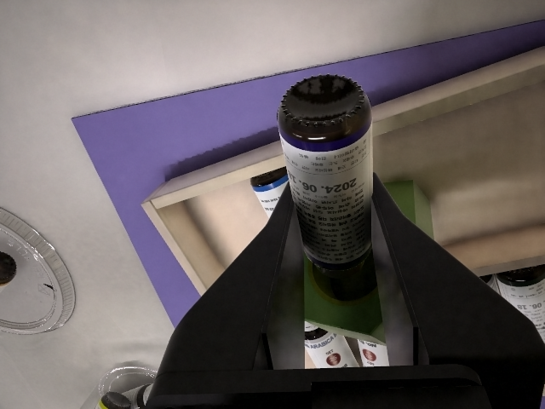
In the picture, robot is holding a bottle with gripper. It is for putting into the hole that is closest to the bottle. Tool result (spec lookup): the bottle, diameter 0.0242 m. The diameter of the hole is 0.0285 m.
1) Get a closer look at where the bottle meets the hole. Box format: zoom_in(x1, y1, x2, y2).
zoom_in(140, 10, 480, 350)
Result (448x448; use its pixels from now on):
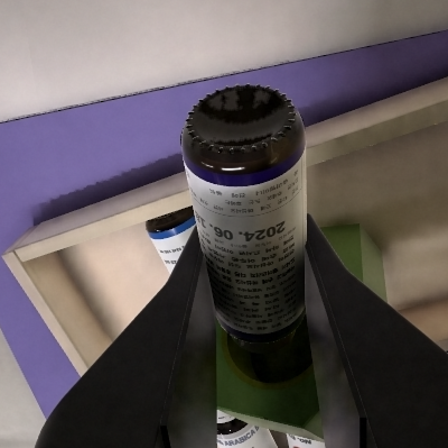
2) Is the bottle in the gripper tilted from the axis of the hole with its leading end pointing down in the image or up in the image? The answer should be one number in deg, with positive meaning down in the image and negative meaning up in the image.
15
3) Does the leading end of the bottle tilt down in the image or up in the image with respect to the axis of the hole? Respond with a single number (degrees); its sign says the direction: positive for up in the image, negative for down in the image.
-15
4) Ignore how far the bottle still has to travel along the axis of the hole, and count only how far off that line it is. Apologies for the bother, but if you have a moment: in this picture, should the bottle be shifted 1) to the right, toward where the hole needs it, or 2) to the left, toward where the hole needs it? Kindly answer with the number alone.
1
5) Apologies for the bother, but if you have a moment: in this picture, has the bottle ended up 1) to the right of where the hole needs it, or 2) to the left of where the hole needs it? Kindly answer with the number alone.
2
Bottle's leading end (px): (262,324)
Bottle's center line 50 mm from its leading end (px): (248,192)
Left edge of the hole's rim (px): (227,339)
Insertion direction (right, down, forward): [0.47, 0.38, 0.80]
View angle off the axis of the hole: 26 degrees
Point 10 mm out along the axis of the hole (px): (261,321)
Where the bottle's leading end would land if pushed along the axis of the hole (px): (270,331)
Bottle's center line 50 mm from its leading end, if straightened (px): (175,253)
